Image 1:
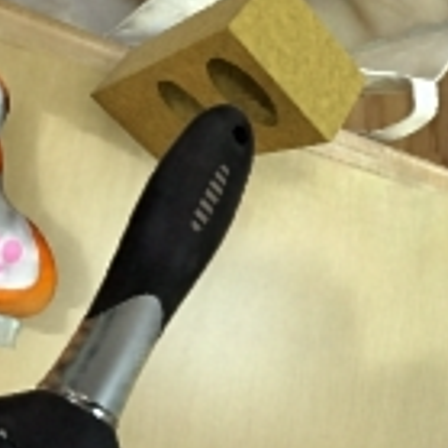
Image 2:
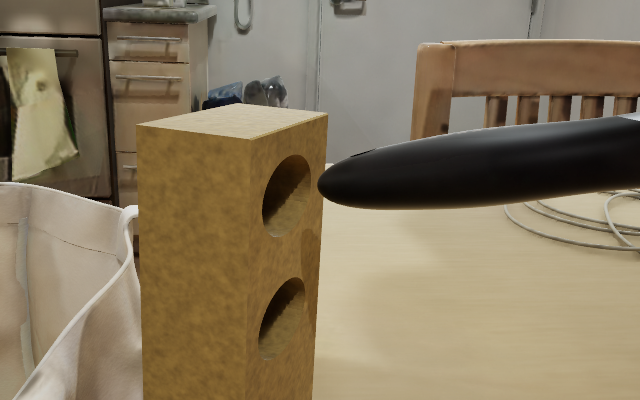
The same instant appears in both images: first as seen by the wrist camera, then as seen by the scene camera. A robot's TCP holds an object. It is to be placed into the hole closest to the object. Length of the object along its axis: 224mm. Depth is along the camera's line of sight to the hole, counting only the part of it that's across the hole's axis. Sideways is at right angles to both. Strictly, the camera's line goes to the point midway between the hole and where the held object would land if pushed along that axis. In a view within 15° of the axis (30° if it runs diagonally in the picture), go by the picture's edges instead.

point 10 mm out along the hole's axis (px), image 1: (227, 113)
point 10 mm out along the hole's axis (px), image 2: (321, 200)
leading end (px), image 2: (319, 185)
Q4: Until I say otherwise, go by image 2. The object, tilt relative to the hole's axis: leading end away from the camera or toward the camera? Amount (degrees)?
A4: away, 4°
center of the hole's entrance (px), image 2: (288, 195)
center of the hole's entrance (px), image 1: (242, 93)
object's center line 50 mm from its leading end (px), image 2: (503, 164)
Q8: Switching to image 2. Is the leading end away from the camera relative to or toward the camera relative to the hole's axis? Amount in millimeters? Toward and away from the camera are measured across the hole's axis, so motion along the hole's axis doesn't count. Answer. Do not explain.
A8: away, 0.6 mm
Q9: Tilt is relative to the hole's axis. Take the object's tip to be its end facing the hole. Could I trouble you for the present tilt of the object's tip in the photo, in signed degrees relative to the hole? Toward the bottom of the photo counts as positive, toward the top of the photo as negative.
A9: +14°
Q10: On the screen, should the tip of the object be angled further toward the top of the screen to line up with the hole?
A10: Yes
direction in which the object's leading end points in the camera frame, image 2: [-0.92, 0.09, 0.38]
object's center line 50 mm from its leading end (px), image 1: (179, 226)
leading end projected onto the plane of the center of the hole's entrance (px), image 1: (251, 95)
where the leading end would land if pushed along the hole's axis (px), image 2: (291, 180)
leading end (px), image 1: (239, 112)
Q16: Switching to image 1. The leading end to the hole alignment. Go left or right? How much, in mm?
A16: left, 3.1 mm
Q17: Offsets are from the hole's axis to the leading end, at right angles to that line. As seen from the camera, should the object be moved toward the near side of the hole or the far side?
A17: far
